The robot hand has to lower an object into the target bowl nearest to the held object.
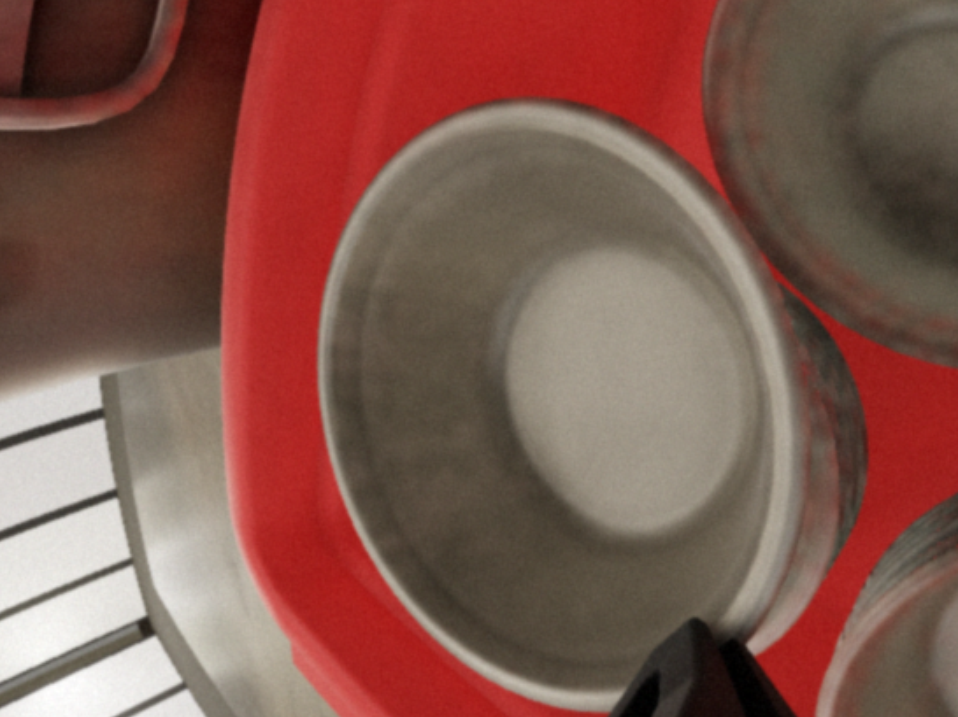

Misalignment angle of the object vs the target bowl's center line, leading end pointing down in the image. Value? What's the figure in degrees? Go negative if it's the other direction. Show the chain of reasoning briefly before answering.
Leading end at [613, 390]
50 mm back along its center line: [496, 425]
If it were straight, that would be at [496, 427]
The difference has a component of 2.1 px up in the image
At about 4.25 px/mm, that's 2.1 / 4.25 = 0.5 mm
Its rear end leans asin(0.5 / 50) = 1° that way, so its leading end points down in the image
Final answer: 1

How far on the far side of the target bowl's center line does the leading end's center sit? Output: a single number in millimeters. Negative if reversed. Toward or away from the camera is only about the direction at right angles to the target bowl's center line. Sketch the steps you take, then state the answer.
Leading end at [613, 390], target bowl at [608, 478]
Gap along the axis ≈ 4.1 mm
Pushed straight in, it lands at [620, 388]
Its miss has a component of 46.4 px toward the camera
Scale that way ≈ 2.6 px/mm
Offset = 46.4 / 2.6 = 17.8 mm
Final answer: -17.8

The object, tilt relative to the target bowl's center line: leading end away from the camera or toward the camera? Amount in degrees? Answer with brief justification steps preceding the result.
Leading end at [613, 390]
50 mm back along its center line: [496, 425]
If it were straight, that would be at [496, 427]
The difference has a component of 1.2 px toward the camera
At about 2.98 px/mm, that's 1.2 / 2.98 = 0.4 mm
Its rear end leans asin(0.4 / 50) = 0° that way
Final answer: 0°
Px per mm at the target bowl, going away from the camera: 2.4
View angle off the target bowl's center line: 38°
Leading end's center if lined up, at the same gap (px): [601, 482]
